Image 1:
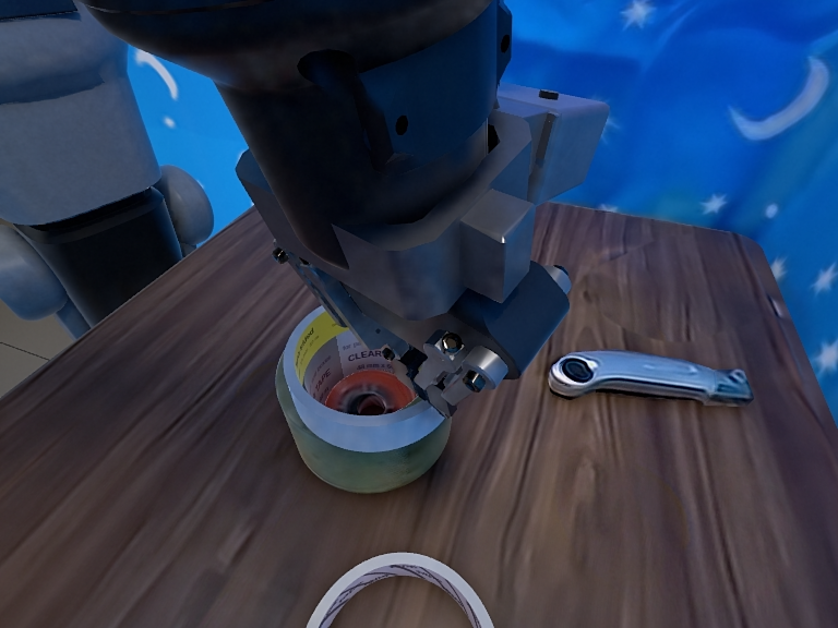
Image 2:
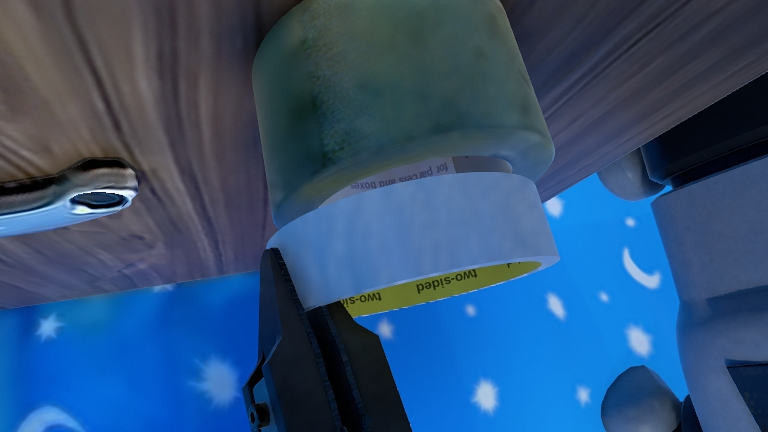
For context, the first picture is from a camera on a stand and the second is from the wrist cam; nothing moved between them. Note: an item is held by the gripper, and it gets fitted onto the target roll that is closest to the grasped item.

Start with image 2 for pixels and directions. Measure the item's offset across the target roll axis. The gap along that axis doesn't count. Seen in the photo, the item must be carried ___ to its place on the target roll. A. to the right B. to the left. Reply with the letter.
A
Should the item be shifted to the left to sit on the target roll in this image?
No
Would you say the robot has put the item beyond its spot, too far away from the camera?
No
